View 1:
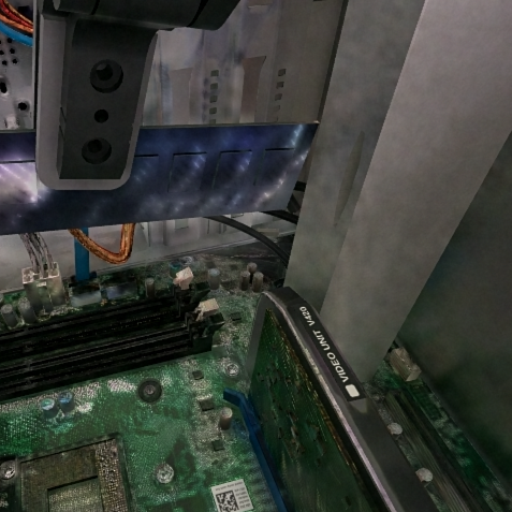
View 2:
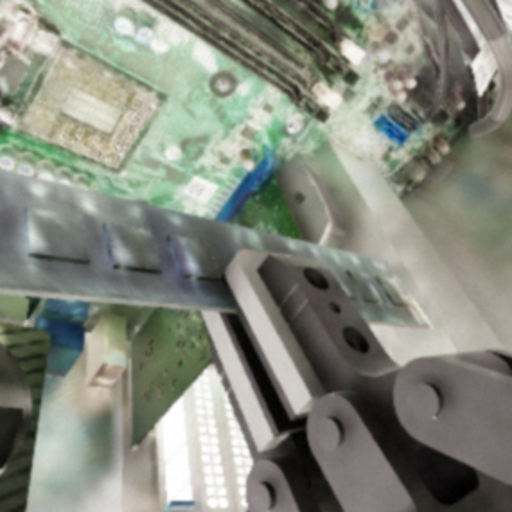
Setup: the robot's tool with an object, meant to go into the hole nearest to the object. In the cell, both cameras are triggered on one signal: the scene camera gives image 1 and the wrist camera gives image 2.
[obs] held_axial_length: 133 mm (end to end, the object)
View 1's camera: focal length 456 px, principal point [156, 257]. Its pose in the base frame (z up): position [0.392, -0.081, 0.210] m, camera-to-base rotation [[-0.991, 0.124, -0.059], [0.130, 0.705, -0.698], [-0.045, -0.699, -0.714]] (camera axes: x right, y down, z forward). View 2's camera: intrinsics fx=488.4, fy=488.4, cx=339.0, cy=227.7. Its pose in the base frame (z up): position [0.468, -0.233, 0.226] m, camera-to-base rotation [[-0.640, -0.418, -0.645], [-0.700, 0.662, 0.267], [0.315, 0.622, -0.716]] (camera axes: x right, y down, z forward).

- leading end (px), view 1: [300, 168]
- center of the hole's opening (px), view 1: [347, 183]
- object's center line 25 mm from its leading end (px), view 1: [225, 172]
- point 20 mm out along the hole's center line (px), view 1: [278, 196]
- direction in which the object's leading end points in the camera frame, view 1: [0.95, -0.11, 0.29]
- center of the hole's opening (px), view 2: [391, 337]
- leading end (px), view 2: [407, 293]
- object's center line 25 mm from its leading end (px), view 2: [359, 285]
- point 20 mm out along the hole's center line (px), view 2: [350, 324]
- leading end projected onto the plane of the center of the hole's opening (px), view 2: [416, 297]
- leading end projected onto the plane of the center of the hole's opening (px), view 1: [315, 165]

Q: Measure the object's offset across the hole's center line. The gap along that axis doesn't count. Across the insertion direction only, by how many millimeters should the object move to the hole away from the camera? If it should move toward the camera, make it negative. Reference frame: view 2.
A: +5 mm

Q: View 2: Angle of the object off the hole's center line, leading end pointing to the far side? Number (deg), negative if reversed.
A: 6.7

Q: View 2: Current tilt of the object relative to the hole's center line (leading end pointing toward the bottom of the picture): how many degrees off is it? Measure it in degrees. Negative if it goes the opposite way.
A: -8.1

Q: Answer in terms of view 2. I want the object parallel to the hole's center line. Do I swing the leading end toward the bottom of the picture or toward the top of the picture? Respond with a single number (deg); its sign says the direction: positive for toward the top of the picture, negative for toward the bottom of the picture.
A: -8.1

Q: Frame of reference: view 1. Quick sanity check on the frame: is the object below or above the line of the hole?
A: Above

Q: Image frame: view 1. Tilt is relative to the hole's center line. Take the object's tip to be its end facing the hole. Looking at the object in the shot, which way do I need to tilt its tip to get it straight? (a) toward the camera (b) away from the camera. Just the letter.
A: a

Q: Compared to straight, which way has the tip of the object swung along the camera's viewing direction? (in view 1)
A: Away from the camera
